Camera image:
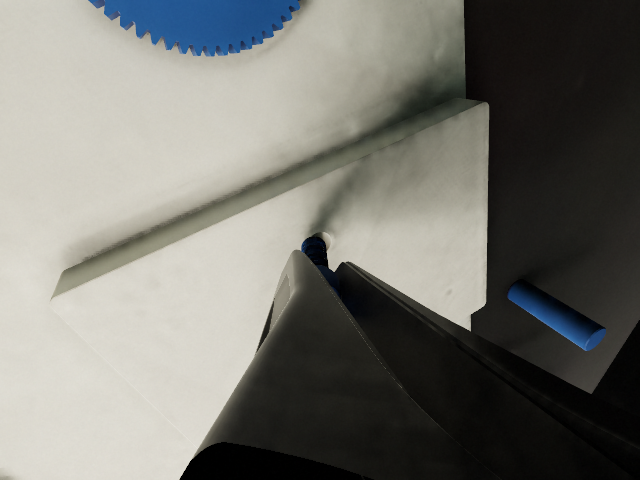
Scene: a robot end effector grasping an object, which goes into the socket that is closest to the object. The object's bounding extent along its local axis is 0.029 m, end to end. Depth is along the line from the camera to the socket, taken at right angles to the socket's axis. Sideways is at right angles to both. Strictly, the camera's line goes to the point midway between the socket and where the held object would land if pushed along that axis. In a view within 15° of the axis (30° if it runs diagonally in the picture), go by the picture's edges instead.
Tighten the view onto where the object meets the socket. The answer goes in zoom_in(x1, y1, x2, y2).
zoom_in(250, 190, 350, 290)
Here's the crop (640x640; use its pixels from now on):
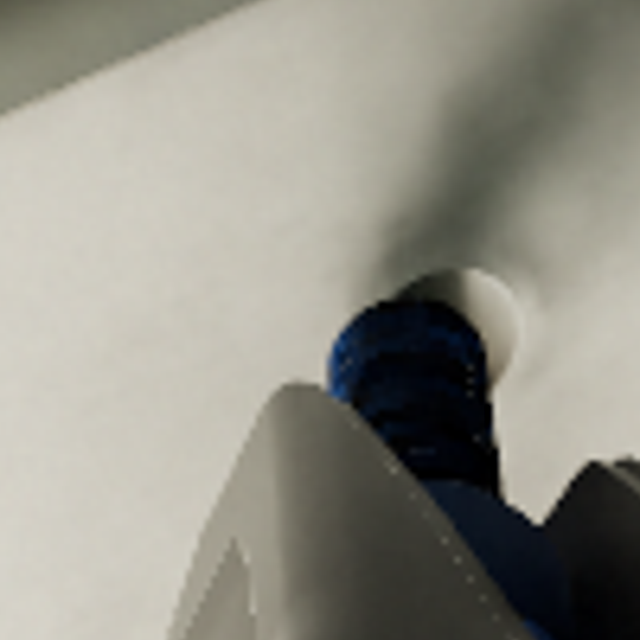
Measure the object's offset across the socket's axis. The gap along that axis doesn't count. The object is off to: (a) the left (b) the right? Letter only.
a
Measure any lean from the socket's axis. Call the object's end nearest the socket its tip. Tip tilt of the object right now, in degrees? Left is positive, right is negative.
-18°
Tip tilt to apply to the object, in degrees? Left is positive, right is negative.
+18°
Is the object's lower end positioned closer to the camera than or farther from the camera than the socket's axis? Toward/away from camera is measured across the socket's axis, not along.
Closer
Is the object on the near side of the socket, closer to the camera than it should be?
Yes
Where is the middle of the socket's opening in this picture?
(443, 347)
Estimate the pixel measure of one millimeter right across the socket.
18.7
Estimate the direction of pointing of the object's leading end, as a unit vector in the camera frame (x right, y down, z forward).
[-0.05, -0.48, 0.87]
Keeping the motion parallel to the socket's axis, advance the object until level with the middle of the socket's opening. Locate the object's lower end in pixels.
(379, 329)
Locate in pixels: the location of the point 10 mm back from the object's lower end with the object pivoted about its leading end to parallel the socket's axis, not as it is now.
(488, 456)
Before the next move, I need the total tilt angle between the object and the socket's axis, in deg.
21°
